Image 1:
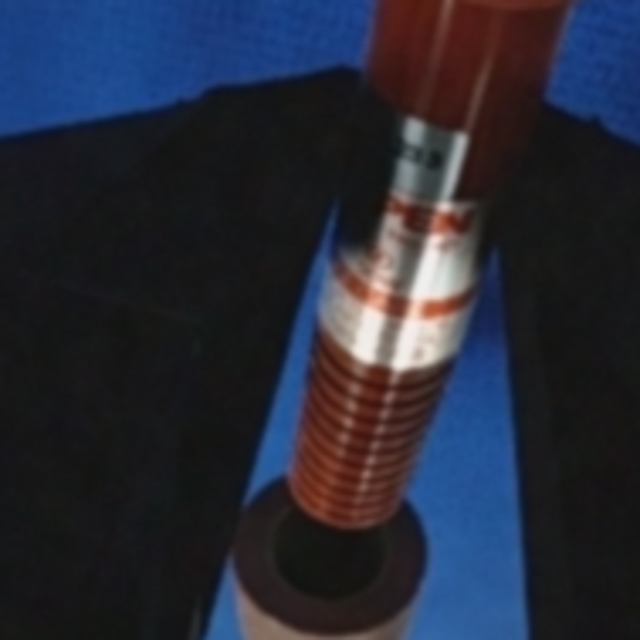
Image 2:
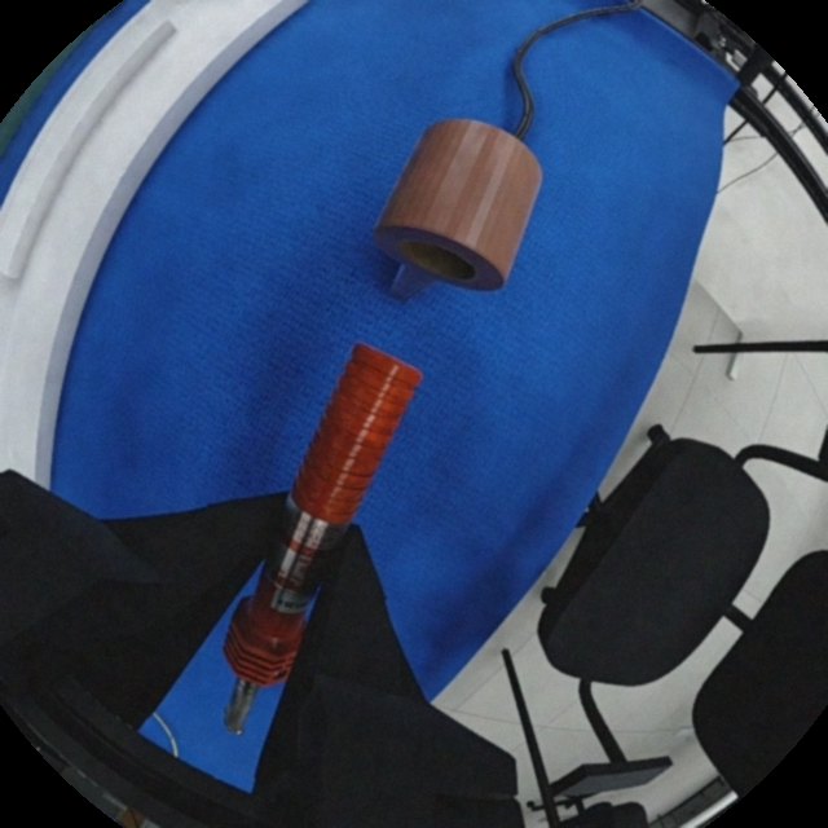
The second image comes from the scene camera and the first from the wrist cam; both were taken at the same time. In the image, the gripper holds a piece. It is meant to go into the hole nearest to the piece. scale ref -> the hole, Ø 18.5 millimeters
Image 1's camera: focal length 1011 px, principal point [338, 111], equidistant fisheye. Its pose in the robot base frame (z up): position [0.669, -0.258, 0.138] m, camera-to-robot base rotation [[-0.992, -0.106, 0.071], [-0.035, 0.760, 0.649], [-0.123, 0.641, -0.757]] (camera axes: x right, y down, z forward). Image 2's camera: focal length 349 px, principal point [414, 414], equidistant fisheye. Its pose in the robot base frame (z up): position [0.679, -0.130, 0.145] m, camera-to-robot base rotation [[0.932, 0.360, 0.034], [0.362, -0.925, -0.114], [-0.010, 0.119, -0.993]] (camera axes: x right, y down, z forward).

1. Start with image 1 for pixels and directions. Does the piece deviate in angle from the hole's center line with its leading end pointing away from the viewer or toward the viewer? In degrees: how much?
toward, 2°

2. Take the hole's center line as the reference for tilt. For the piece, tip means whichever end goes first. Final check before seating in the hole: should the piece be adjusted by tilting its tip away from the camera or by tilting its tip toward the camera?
It should be adjusted by tilting its tip 2° away from the camera.

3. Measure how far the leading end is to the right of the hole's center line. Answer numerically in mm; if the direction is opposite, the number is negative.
1.9

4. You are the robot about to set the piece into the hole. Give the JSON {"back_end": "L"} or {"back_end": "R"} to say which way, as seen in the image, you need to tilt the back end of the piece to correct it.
{"back_end": "L"}

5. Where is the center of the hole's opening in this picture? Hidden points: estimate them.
[329, 547]

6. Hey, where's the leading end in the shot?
[347, 479]

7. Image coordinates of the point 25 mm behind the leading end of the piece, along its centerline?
[375, 379]

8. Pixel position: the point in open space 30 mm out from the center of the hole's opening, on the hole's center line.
[335, 458]

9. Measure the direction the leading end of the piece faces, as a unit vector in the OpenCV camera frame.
[-0.13, 0.77, 0.62]

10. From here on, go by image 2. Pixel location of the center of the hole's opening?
[437, 261]

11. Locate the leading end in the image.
[390, 356]

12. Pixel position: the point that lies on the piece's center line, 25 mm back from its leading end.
[344, 453]

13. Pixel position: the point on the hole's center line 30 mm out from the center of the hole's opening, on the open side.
[388, 383]

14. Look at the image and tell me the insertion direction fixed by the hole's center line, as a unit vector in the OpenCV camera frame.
[0.36, -0.93, -0.11]

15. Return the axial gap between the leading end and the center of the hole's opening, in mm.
24.2 mm

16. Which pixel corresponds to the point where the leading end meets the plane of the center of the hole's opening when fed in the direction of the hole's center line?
[429, 258]

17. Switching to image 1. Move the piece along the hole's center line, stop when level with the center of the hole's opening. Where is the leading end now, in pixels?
[341, 548]
